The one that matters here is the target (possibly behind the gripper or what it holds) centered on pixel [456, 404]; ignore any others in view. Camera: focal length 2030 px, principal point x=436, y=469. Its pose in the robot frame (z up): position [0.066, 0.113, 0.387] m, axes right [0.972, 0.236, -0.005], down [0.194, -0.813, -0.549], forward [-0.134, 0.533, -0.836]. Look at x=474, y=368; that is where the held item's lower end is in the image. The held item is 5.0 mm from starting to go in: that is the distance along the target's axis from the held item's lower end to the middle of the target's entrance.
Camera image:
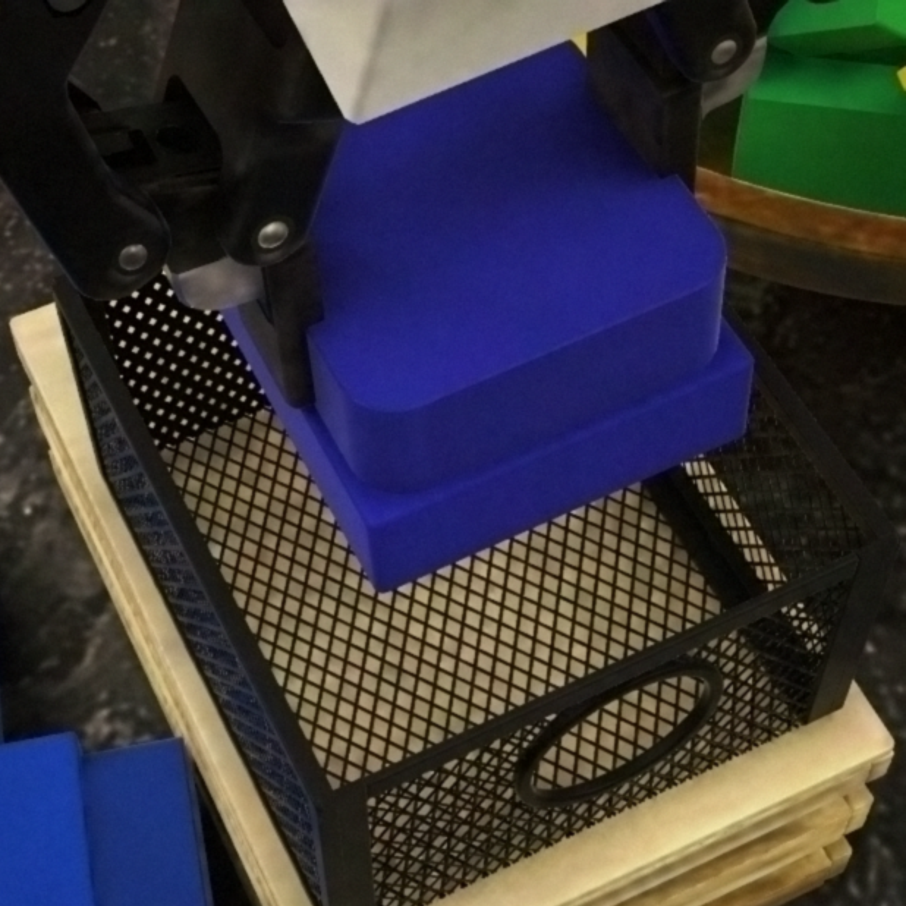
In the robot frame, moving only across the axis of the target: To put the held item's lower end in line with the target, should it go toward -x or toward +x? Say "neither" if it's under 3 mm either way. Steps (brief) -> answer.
Move to the right ≈ -2.7 mm, along [0.98, 0.22, 0.00]
Move away from the viewer ≈ -3.6 mm, along [-0.22, 0.98, 0.00]
x: -2.7 × 0.98 + -3.6 × -0.22 = -1.9 mm
Final answer: neither

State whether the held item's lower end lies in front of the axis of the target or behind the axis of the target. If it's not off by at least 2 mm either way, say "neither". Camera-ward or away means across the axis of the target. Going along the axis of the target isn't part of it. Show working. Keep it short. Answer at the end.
Leading end at x=474, y=368, target at x=456, y=404
Gap along the axis ≈ 5.0 mm
Pushed straight in, it lands at x=473, y=386
Its miss has a component of 18.0 px away from the viewer
Scale that way ≈ 5.03 px/mm
Offset = 18.0 / 5.03 = 3.6 mm
Final answer: behind

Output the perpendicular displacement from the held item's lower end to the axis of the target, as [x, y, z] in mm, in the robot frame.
[-1.9, -4.1, 0.0]

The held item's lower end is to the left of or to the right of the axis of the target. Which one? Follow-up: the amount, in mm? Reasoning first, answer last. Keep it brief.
Leading end at x=474, y=368, target at x=456, y=404
Gap along the axis ≈ 5.0 mm
Pushed straight in, it lands at x=473, y=386
Its miss has a component of 16.7 px to the right
Scale that way ≈ 6.16 px/mm
Offset = 16.7 / 6.16 = 2.7 mm
Final answer: 2.7 mm right

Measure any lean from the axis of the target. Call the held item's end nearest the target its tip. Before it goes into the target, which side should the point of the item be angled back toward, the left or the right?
It should be angled back toward the left.

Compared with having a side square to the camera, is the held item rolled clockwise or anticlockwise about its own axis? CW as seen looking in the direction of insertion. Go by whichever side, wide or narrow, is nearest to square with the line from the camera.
anticlockwise

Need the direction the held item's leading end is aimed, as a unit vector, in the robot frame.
[0.05, -0.02, -1.00]

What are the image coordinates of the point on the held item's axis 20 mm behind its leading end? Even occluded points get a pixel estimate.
x=469, y=287

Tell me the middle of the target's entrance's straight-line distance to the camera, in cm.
32.9 cm

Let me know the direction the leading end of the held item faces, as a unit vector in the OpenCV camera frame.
[0.05, 0.57, 0.82]

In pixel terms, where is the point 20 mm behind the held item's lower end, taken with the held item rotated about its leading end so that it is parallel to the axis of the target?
x=475, y=290
